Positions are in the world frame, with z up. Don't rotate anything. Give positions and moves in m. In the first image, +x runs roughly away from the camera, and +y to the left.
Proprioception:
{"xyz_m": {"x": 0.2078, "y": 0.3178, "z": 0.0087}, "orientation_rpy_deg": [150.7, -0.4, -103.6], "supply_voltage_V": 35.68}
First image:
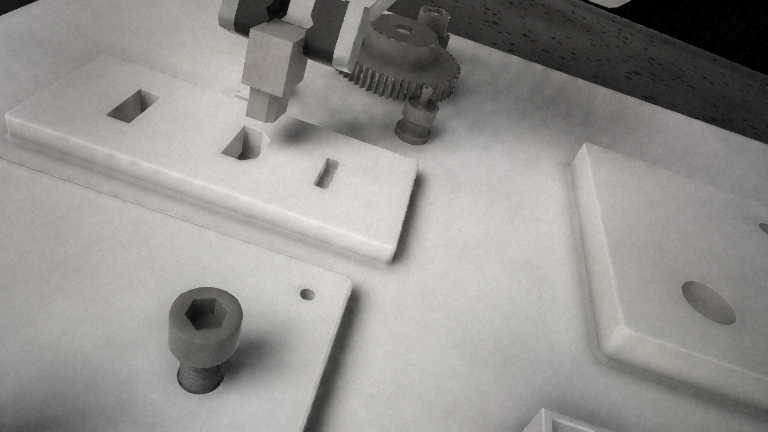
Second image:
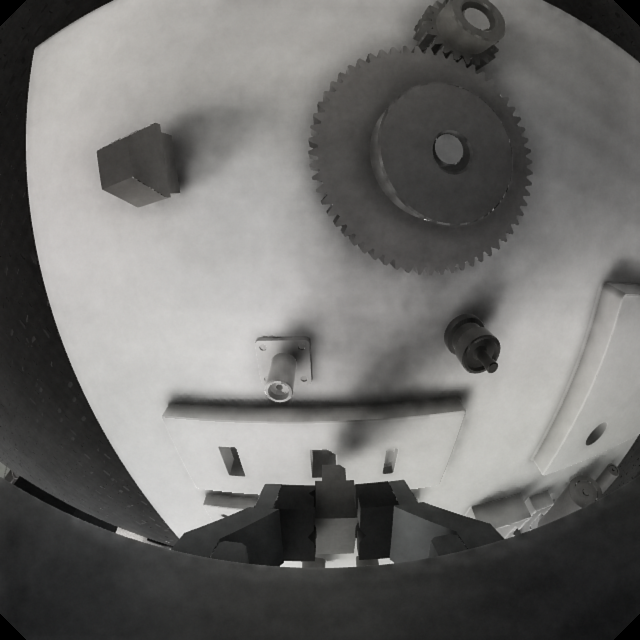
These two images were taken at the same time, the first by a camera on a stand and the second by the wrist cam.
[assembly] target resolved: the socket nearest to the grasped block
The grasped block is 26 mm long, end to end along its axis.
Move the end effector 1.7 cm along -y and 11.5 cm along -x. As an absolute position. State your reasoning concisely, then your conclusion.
Now at {"x": 0.2078, "y": 0.3178, "z": 0.0087}
Move by {"x": -0.1150, "y": -0.0170, "z": 0.0000}
x: 0.2078 - 0.1150 = 0.0928
y: 0.3178 - 0.0170 = 0.3008
z: 0.0087 + 0.0000 = 0.0087
Answer: {"x": 0.0928, "y": 0.3008, "z": 0.0087}

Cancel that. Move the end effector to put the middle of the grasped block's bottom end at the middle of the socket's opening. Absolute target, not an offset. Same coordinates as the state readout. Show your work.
Now at {"x": 0.2078, "y": 0.3178, "z": 0.0087}
Move by {"x": -0.0030, "y": 0.0044, "z": -0.0109}
x: 0.2078 - 0.0030 = 0.2048
y: 0.3178 + 0.0044 = 0.3222
z: 0.0087 - 0.0109 = -0.0022
Answer: {"x": 0.2048, "y": 0.3222, "z": -0.0022}
